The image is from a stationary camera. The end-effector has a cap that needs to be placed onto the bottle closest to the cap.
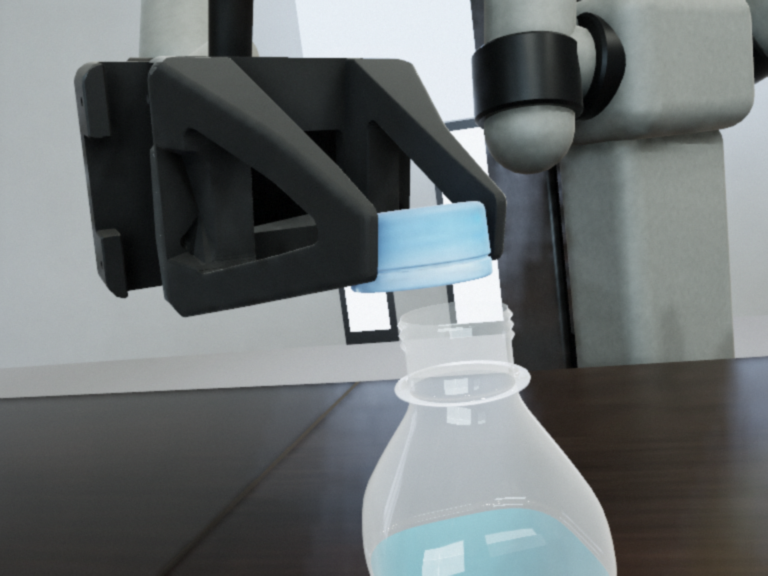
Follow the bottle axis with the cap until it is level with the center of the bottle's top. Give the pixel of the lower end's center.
[427, 328]
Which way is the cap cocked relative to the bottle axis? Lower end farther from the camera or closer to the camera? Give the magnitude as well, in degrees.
closer, 4°
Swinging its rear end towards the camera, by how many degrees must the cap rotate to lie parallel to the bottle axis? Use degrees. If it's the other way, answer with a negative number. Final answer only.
+4
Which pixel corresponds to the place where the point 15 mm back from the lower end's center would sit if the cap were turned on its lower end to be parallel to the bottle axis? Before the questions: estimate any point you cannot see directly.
[413, 213]
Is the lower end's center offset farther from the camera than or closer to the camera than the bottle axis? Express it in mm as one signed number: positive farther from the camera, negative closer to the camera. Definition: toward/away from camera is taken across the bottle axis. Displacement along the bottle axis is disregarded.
-12.0
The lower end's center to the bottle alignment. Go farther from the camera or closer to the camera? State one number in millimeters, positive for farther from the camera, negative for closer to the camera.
+12.0
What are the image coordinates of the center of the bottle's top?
[453, 314]
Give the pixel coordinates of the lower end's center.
[421, 282]
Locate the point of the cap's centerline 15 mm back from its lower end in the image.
[413, 213]
